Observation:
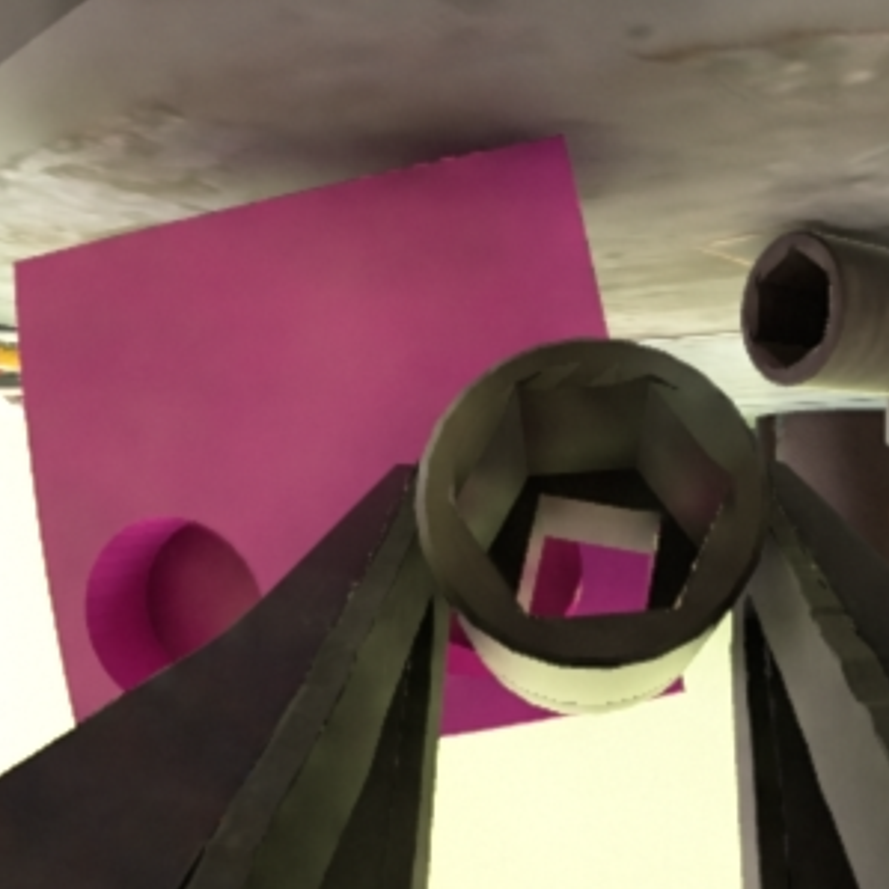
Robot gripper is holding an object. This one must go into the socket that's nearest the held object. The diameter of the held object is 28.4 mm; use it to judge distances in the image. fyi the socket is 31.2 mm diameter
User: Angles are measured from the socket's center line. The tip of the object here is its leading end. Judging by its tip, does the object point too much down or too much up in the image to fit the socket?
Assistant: down

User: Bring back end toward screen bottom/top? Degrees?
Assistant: Toward screen bottom, 18.7°

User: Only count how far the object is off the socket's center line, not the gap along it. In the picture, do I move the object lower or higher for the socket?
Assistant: Move it higher in the picture.

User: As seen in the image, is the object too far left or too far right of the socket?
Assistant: Too far right
